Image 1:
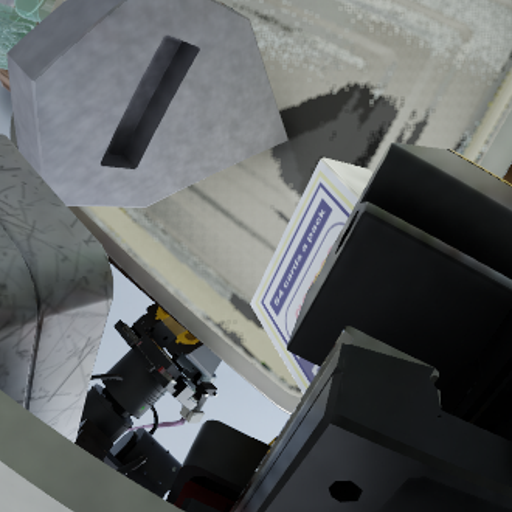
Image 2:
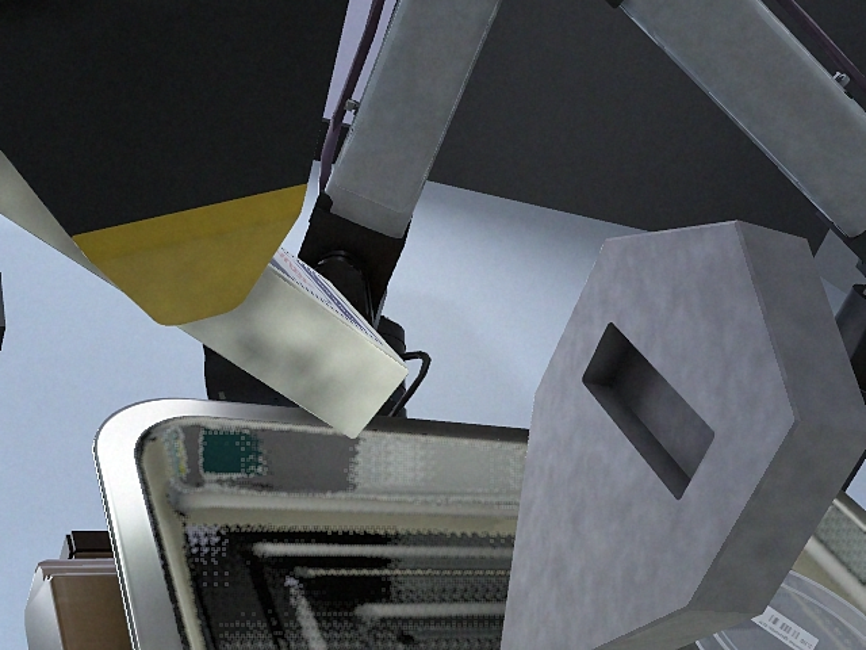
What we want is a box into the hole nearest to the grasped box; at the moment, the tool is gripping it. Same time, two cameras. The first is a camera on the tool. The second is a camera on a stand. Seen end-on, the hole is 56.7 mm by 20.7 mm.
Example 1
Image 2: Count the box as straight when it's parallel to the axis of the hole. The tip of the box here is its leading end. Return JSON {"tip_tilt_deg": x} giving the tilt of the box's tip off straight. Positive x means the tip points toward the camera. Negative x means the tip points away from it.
{"tip_tilt_deg": -11}
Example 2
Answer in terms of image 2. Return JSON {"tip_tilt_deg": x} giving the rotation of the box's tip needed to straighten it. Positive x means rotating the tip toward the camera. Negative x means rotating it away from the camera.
{"tip_tilt_deg": 11}
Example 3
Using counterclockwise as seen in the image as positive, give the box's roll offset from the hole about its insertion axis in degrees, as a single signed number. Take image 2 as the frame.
9
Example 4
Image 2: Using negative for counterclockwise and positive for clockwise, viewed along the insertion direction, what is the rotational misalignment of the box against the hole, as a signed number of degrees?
-9°
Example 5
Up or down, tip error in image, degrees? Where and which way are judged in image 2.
Down 22°
